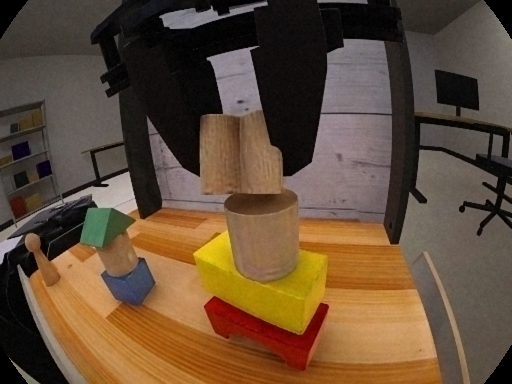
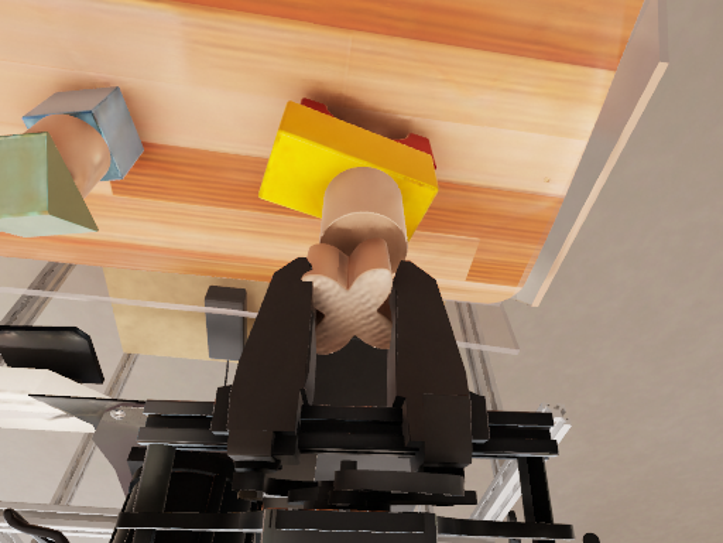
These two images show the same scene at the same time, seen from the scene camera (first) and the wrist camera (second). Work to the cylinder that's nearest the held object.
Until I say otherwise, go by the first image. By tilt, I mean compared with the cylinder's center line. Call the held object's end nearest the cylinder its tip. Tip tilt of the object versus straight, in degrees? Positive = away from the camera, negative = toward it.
-15.9°
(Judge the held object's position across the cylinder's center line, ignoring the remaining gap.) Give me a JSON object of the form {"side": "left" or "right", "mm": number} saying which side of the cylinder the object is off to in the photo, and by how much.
{"side": "left", "mm": 5.2}
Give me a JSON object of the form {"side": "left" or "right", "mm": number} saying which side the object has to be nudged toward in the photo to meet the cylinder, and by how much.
{"side": "right", "mm": 5.2}
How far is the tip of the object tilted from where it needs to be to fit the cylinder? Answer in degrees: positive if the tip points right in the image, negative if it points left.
-4.6°
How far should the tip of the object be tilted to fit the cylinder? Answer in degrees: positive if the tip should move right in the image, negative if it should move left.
+4.6°
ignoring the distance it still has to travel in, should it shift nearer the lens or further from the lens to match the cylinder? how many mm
further from the lens, 5.9 mm
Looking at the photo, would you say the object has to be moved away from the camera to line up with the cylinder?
Yes
